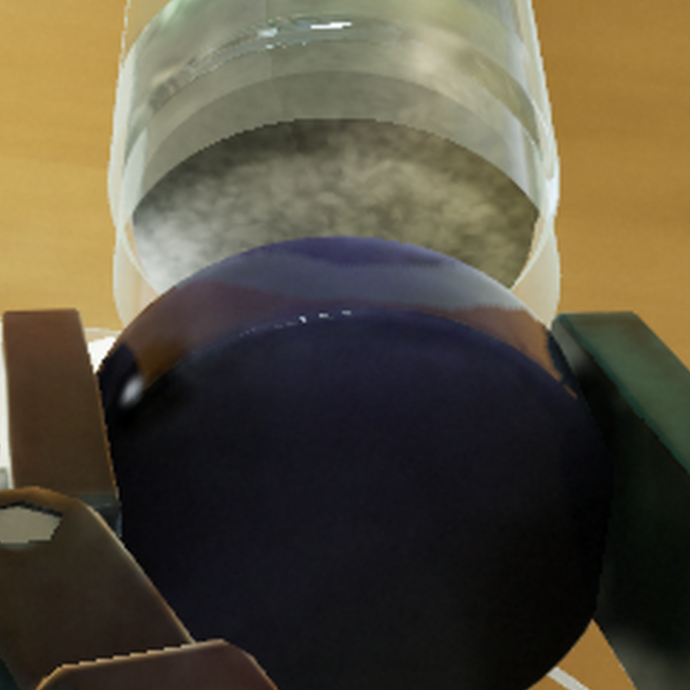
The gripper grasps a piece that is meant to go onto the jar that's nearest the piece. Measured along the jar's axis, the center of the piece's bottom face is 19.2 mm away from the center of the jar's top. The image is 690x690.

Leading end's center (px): (326, 457)
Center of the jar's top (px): (329, 229)
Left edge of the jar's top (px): (131, 232)
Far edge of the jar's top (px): (332, 369)
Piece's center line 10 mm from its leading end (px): (341, 524)
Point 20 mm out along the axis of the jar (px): (333, 383)
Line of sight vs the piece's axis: 35 deg
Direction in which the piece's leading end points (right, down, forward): [0.08, -0.41, 0.91]
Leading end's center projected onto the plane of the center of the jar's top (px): (322, 308)

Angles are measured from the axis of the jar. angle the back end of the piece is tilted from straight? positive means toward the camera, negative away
+14°

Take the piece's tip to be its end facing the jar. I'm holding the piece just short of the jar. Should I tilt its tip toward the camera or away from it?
Toward the camera.

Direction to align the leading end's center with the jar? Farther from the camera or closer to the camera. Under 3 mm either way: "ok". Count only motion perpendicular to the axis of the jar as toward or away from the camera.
Closer

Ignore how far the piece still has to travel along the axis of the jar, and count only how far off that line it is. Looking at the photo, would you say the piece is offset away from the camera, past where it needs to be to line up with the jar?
Yes
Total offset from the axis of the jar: 0.0101 m
